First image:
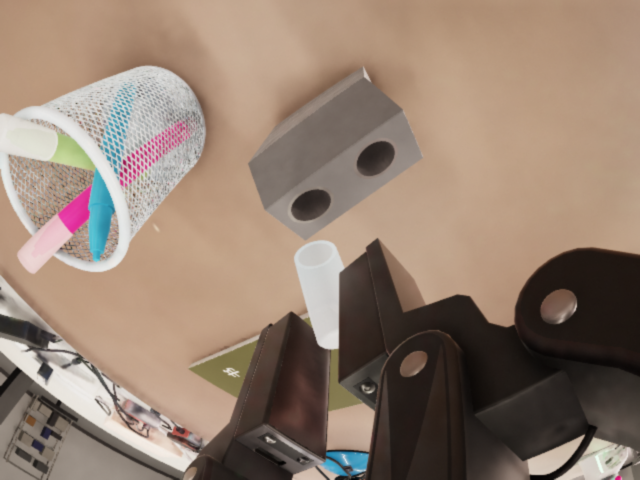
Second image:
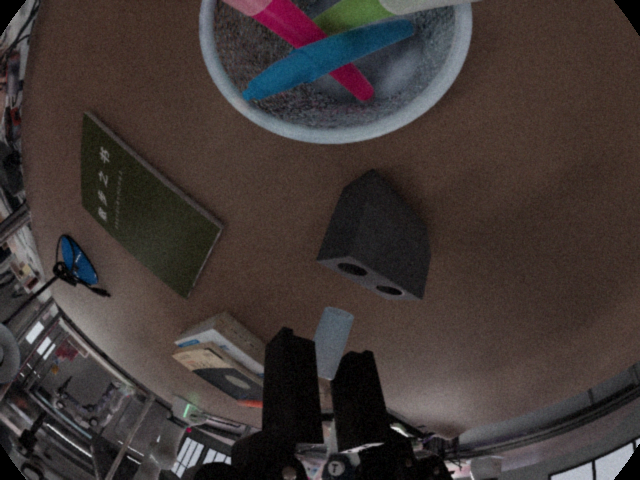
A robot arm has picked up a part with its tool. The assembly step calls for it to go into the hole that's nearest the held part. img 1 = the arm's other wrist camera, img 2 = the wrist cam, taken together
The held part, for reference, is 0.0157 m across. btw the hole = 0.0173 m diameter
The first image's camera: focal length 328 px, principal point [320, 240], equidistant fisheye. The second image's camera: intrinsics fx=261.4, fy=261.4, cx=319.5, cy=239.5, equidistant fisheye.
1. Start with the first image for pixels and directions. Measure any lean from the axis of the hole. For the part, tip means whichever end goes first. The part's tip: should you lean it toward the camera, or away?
toward

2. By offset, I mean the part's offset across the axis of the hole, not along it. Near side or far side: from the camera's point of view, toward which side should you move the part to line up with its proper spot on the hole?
Far side

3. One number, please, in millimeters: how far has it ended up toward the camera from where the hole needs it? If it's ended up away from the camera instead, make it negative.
+5 mm

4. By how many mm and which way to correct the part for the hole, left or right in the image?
7 mm right

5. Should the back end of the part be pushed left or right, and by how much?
Right, 5°

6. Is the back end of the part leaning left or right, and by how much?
Left, 5°

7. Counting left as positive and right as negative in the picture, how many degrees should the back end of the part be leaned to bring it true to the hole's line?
-5°
